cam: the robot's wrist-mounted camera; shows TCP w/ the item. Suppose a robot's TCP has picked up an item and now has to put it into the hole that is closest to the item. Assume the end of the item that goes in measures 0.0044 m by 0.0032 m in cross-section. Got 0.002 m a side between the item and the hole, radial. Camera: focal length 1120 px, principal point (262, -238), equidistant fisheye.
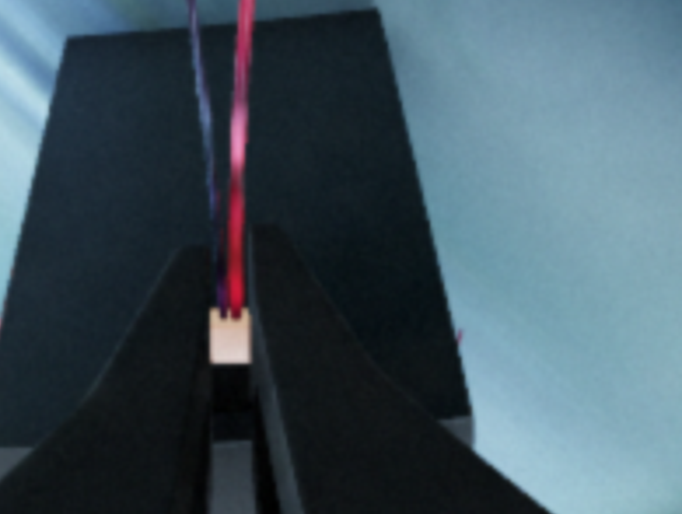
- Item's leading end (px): (231, 354)
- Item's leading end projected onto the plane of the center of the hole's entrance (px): (239, 399)
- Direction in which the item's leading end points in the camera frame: [0.00, 0.96, 0.28]
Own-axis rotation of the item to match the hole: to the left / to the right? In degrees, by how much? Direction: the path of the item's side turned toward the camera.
Unclear from this view: somewhere between 15 deg left and 14 deg right. A closer look or another angle would help.
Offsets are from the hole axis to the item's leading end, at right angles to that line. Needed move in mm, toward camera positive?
-2 mm
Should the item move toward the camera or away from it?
away
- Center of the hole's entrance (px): (233, 389)
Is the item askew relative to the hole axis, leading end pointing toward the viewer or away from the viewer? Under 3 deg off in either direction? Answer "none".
none
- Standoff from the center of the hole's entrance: 8 mm
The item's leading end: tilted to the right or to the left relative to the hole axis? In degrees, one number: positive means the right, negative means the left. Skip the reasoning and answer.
-6
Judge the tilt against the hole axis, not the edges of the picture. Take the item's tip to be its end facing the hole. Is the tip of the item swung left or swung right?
It's swung left.
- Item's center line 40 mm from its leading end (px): (224, 38)
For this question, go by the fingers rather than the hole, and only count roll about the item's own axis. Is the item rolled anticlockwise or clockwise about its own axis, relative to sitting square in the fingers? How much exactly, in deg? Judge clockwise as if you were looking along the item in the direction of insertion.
Hard to tell from this view: somewhere between 16 deg clockwise and 13 deg anticlockwise. A closer look or another angle would help.
